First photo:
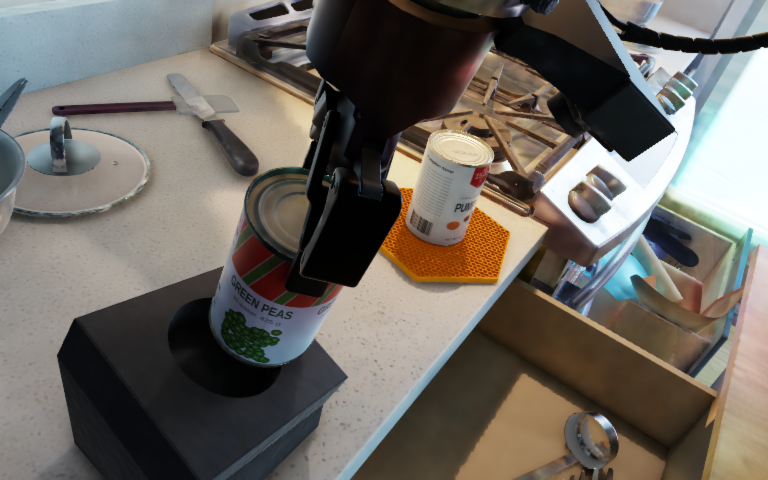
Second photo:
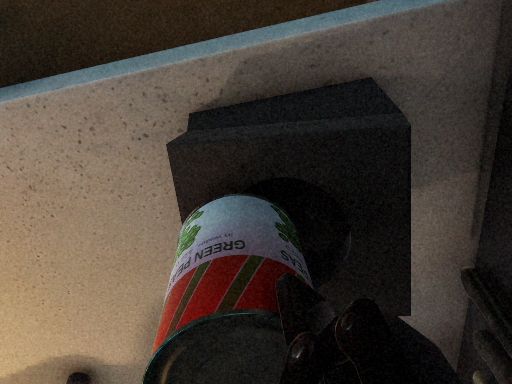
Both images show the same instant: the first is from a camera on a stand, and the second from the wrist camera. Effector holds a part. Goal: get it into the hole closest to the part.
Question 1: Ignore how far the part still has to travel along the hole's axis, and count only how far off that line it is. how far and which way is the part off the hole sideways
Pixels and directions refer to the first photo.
9.7 mm right
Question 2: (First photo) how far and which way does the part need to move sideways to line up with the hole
9.7 mm left
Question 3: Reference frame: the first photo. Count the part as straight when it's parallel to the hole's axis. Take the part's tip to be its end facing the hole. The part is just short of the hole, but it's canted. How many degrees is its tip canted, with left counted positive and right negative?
-7°
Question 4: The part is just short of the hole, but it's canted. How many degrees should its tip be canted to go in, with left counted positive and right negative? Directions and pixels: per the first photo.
+7°
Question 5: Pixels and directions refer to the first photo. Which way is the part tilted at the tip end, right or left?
Right
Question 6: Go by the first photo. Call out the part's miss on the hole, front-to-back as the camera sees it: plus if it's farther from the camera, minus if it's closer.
+25.9 mm
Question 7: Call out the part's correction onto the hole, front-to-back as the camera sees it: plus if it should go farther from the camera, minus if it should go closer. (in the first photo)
-25.9 mm
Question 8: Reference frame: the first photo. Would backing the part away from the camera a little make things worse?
Yes
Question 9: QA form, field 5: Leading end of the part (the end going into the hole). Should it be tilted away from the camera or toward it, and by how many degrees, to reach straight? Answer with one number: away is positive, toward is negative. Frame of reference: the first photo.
-13°
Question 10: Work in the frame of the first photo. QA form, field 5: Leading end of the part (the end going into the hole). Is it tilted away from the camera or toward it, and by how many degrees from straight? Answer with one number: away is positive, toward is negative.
13°
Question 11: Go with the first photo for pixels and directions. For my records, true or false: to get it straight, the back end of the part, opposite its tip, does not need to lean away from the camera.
False
